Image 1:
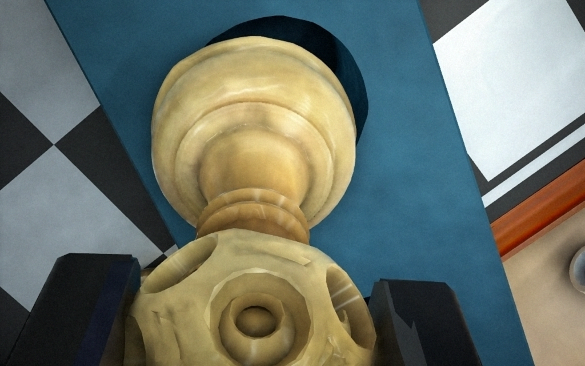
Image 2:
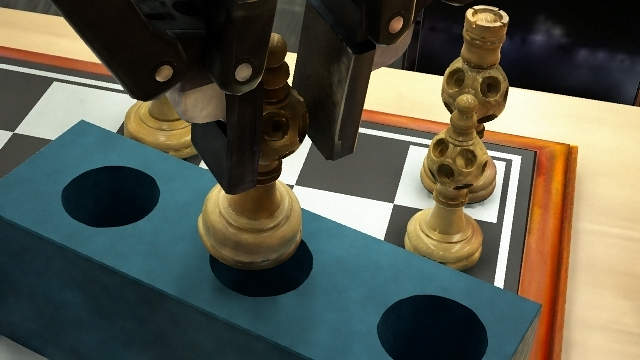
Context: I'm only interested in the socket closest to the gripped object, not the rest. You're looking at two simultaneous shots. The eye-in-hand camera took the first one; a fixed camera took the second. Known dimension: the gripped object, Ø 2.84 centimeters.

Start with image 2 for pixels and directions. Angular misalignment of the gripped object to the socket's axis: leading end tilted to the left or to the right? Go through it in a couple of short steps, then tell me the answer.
Leading end at [250, 231]
50 mm back along its center line: [264, 96]
If it were straight, that would be at [251, 77]
The difference has a component of 13.1 px to the right
At about 4.13 px/mm, that's 13.1 / 4.13 = 3.2 mm
Its tail end leans asin(3.2 / 50) = 4° that way, so its leading end points to the left
Answer: left
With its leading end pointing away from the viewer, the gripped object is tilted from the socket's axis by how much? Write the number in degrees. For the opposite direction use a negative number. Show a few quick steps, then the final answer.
If it were straight, the gripped object would be seen about 49° from end-on
It's seen about 40° from end-on
Its tail end leans 49 - 40 = 9° toward the viewer, so its leading end points away from the viewer
Answer: 9
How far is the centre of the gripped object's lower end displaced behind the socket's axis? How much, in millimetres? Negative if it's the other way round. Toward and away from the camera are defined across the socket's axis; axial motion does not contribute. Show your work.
Image 2: leading end at [250, 231], socket at [261, 260]
Image 1: leading end at [253, 132], socket at [275, 110]
Let g be the gap along the axis, d the offset away from image 2's camera, and s the offset to the right in image 2
s ≈ -3.3 mm
In image 2 it looks 7.9 mm out along the axis: 0.74 g + 0.68 d + 0.01 s = 7.9
In image 1 it looks 2.4 mm out along the axis: 0.27 g - 0.67 d + 0.69 s = 2.4
Solving: g = 12.5 mm, d = -1.9 mm
Answer: -1.9
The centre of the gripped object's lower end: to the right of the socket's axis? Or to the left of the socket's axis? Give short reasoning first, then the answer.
Leading end at [250, 231], socket at [261, 260]
Gap along the axis ≈ 12.6 mm
Pushed straight in, it lands at [249, 265]
Its miss has a component of 11.8 px to the left
Scale that way ≈ 3.55 px/mm
Offset = 11.8 / 3.55 = 3.3 mm
Answer: left
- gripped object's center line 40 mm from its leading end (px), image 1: [246, 333]
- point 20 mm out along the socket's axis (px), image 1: [283, 151]
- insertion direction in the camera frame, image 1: [-0.07, -0.37, 0.93]
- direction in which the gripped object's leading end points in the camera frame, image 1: [-0.04, -0.51, 0.86]
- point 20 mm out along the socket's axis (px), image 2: [262, 206]
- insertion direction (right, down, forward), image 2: [-0.05, 0.78, 0.62]
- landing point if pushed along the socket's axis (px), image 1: [251, 108]
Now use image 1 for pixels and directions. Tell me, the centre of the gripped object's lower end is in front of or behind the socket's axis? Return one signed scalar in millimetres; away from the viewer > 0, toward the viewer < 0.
-0.8
